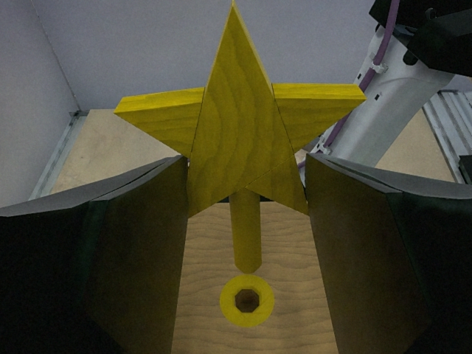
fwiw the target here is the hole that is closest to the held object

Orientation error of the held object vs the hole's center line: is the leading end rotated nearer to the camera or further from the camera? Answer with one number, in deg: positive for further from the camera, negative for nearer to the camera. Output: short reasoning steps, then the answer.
Leading end at [248, 266]
50 mm back along its center line: [241, 153]
If it were straight, that would be at [242, 179]
The difference has a component of 29.7 px further from the camera
At about 2.48 px/mm, that's 29.7 / 2.48 = 12.0 mm
Its top leans asin(12.0 / 50) = 14° that way, so its leading end points nearer to the camera
=> -14
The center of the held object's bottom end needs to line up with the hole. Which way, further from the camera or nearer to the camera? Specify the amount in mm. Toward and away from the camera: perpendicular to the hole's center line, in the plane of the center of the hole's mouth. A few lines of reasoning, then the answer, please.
Leading end at [248, 266], hole at [246, 299]
Gap along the axis ≈ 29.7 mm
Pushed straight in, it lands at [250, 299]
Its miss has a component of 0.3 px further from the camera
Scale that way ≈ 2.19 px/mm
Offset = 0.3 / 2.19 = 0.1 mm
=> nearer, 0.1 mm
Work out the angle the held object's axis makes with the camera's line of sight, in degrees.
42°
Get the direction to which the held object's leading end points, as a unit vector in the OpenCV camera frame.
[0.06, 0.82, 0.57]
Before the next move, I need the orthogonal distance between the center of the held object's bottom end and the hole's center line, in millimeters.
1.7 mm
